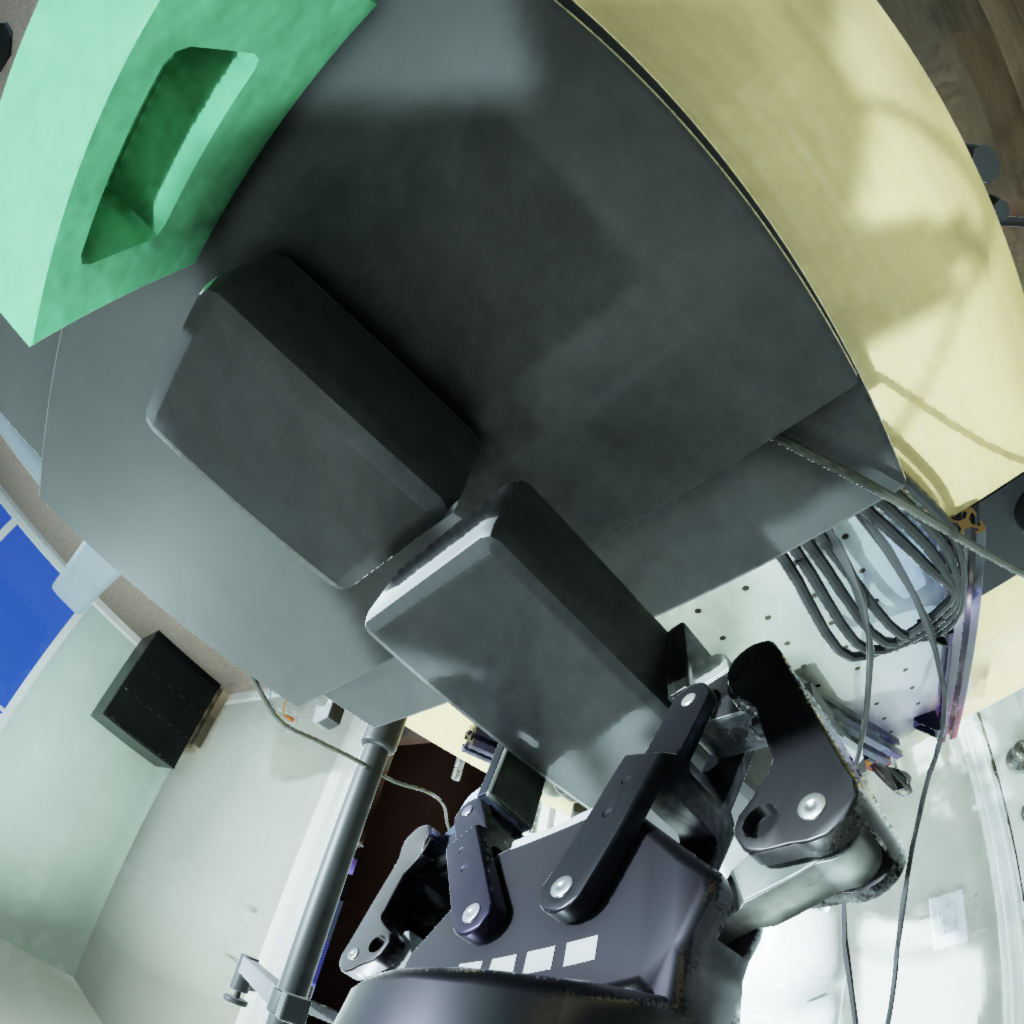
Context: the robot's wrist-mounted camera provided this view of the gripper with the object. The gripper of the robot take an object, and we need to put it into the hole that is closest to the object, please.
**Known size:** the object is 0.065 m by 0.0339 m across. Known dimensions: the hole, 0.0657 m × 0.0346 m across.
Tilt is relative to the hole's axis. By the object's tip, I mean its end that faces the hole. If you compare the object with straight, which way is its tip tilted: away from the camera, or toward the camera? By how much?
Away from the camera, 8.3 degrees
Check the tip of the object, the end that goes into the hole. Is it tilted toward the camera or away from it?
Away from it
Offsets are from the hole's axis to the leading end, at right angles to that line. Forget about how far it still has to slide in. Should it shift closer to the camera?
Yes
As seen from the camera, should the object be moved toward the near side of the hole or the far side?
near
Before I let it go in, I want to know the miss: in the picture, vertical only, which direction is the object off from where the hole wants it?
Down
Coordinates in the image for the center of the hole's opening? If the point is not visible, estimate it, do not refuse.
[161, 157]
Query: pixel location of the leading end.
[433, 551]
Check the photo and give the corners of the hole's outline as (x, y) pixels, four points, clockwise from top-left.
[174, 45], [265, 55], [159, 237], [76, 270]
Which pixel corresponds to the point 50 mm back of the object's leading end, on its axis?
[544, 656]
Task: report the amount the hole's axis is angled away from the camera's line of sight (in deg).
56.5 degrees
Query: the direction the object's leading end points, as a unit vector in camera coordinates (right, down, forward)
[-0.68, -0.70, -0.20]
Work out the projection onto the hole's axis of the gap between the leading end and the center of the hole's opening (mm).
132 mm
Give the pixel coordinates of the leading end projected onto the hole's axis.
[518, 492]
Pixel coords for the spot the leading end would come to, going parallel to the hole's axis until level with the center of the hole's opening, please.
[117, 258]
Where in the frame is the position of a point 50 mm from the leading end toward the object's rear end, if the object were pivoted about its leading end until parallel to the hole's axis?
[544, 642]
